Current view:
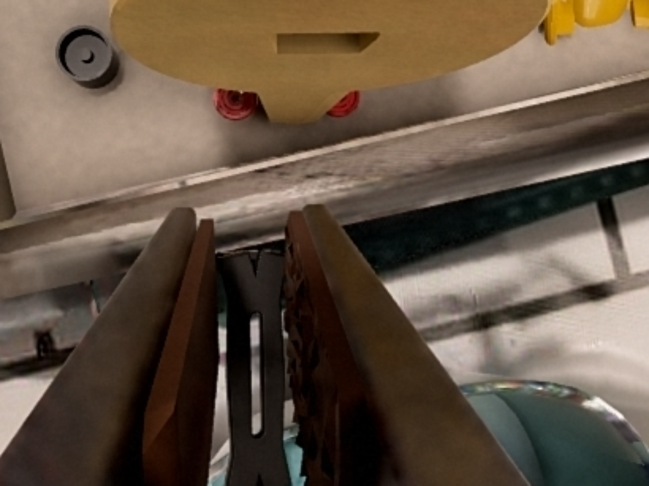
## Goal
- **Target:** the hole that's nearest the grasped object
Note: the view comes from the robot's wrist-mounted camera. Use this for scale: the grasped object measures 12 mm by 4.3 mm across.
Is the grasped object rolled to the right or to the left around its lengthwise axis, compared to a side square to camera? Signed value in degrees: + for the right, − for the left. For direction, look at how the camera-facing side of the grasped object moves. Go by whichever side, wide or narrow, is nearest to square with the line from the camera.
21
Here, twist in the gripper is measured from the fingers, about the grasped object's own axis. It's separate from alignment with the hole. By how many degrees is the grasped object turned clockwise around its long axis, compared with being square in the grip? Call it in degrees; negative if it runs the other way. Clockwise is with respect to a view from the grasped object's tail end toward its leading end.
21
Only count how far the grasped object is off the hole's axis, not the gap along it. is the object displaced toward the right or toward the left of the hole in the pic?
toward the left
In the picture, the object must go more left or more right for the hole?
More right
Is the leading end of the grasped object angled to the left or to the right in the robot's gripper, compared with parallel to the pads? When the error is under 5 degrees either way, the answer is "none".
none
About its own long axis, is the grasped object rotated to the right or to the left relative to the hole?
Right
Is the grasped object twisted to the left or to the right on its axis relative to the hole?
Right
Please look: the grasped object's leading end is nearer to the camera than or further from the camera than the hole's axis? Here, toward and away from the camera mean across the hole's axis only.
Nearer
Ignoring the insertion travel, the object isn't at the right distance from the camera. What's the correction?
Move it farther from the camera.
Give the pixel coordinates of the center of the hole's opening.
[321, 43]
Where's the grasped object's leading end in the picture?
[250, 249]
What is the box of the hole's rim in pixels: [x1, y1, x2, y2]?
[269, 32, 379, 54]
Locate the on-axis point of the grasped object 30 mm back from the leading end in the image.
[253, 432]
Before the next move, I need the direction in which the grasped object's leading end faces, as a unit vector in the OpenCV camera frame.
[-0.02, -1.00, 0.00]
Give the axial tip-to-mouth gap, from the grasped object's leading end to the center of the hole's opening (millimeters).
35 mm
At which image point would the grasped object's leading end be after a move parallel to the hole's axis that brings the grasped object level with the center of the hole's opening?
[246, 40]
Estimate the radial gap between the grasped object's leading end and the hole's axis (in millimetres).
13 mm
